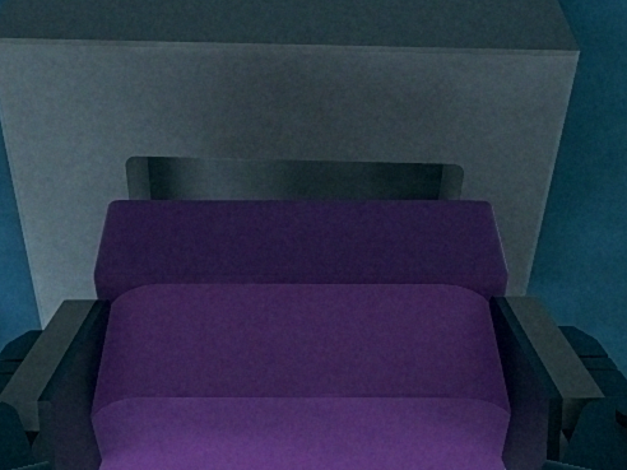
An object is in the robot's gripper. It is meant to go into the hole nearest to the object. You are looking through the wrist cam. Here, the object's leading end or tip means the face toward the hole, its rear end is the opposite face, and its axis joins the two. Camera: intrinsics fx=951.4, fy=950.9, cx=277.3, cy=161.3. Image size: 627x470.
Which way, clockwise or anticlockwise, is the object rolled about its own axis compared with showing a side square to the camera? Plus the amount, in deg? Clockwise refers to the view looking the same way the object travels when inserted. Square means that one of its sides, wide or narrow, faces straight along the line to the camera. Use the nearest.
1° clockwise
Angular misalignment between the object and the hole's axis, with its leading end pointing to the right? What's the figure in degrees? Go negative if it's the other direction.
-1
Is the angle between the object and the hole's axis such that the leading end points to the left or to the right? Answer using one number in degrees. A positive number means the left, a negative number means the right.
1
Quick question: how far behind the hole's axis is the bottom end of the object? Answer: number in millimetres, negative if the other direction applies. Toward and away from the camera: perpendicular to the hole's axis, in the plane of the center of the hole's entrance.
-14
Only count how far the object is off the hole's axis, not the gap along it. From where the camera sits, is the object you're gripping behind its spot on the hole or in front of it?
In front
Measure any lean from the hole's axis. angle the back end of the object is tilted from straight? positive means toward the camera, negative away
-4°
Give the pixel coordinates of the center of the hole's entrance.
[292, 227]
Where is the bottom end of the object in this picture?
[298, 265]
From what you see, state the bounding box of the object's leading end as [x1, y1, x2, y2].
[106, 198, 494, 323]
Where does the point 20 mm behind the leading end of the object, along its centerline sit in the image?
[300, 354]
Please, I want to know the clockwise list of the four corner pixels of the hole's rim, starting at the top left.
[124, 155], [465, 164], [445, 292], [138, 283]
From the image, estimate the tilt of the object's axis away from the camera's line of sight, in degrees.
47
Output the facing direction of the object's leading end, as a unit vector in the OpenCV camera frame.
[0.01, -0.65, 0.76]
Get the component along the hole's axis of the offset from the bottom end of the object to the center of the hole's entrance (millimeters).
27
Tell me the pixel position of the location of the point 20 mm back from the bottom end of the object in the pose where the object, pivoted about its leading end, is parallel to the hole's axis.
[297, 348]
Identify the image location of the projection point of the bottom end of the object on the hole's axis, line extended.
[290, 319]
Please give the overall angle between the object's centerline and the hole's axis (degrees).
4
